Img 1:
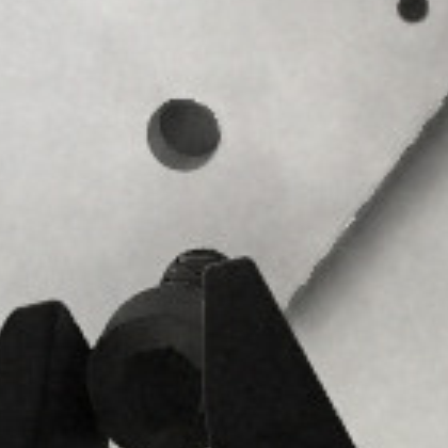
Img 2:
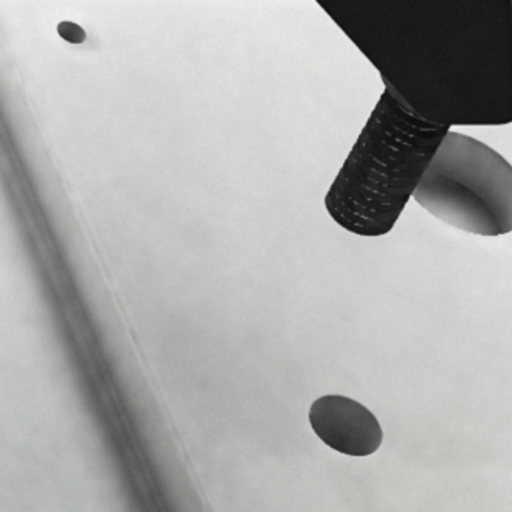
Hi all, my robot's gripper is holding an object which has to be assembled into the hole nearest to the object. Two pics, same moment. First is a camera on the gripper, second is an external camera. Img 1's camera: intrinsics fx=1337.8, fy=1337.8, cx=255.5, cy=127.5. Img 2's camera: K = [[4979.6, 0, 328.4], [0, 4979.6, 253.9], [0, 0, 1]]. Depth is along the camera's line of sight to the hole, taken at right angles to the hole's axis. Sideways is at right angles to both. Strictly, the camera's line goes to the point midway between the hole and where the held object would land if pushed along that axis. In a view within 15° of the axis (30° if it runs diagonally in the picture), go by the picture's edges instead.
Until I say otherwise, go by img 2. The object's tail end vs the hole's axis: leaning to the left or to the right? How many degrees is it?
left, 1°
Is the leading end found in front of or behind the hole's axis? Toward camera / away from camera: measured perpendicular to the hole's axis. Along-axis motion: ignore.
in front
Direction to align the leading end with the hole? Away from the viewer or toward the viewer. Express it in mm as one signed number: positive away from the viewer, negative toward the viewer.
4.2
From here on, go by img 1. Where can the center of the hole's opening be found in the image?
(183, 134)
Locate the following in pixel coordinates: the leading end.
(203, 285)
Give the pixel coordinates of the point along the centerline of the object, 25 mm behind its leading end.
(167, 374)
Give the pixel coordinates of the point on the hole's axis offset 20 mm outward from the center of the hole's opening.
(158, 166)
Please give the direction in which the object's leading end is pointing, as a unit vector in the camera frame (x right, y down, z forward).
[0.08, -0.18, 0.98]
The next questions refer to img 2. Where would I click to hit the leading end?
(358, 211)
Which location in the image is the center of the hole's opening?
(346, 425)
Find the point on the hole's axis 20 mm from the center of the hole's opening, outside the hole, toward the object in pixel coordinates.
(416, 309)
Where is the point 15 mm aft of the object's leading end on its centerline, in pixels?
(412, 117)
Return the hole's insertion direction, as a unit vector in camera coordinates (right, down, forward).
[-0.39, 0.67, 0.64]
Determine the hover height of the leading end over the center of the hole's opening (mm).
31.3 mm
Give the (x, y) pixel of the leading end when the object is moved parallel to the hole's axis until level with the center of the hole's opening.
(251, 397)
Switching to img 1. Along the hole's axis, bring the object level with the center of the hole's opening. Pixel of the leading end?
(234, 214)
